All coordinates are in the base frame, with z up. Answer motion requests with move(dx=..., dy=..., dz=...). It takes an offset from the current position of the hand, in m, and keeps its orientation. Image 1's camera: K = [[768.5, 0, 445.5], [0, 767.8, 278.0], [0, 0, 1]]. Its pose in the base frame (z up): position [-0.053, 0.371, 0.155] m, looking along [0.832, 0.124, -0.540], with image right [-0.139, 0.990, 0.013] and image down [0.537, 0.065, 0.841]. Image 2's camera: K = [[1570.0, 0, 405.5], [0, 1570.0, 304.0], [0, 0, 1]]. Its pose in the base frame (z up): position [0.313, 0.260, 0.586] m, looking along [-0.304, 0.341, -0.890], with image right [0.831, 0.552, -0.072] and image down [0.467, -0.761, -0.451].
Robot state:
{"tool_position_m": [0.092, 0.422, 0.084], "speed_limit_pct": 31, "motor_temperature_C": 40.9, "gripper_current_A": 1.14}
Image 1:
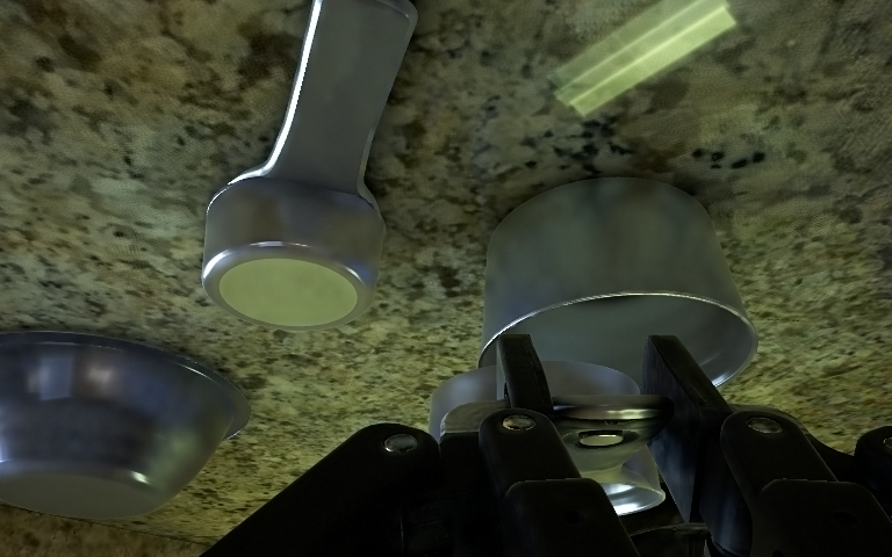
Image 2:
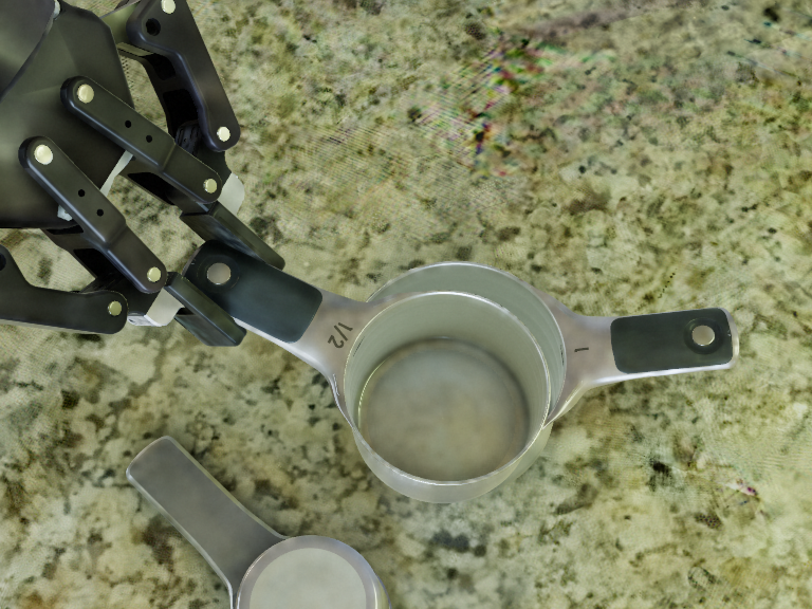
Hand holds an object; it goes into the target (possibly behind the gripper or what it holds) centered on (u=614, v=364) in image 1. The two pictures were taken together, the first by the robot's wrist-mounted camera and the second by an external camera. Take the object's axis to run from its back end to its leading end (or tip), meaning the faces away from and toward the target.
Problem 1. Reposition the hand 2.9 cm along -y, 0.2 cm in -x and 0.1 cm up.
move(dx=-0.002, dy=-0.029, dz=0.001)

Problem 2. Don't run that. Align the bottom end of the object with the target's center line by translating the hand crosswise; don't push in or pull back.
move(dx=-0.011, dy=0.024, dz=0.000)
